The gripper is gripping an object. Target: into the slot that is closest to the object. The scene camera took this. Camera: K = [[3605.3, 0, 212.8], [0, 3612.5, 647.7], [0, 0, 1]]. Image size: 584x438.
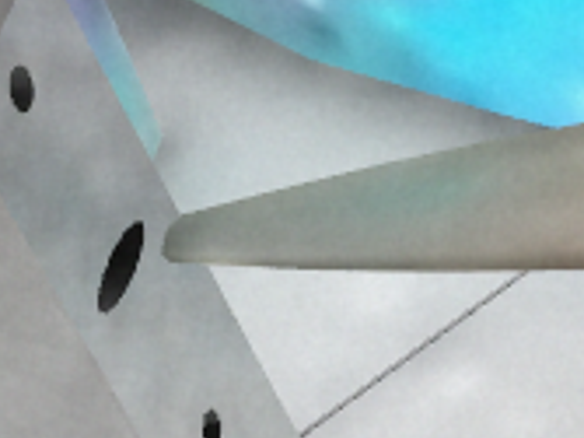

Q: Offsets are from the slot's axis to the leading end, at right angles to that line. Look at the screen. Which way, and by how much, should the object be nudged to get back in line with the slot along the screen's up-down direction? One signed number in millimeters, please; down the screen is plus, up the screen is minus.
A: +2.4 mm
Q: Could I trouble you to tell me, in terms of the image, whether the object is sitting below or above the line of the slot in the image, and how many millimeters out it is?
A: Above, 2.4 mm
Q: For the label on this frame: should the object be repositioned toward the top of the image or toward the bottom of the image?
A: Bottom
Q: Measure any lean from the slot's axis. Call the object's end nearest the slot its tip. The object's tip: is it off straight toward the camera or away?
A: Toward, by 6°.
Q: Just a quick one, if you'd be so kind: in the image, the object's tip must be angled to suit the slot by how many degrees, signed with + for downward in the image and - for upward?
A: -2°
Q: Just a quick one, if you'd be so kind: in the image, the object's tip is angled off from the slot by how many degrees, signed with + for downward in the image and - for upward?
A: +2°
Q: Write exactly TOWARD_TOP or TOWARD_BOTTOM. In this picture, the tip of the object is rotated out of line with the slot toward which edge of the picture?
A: TOWARD_BOTTOM
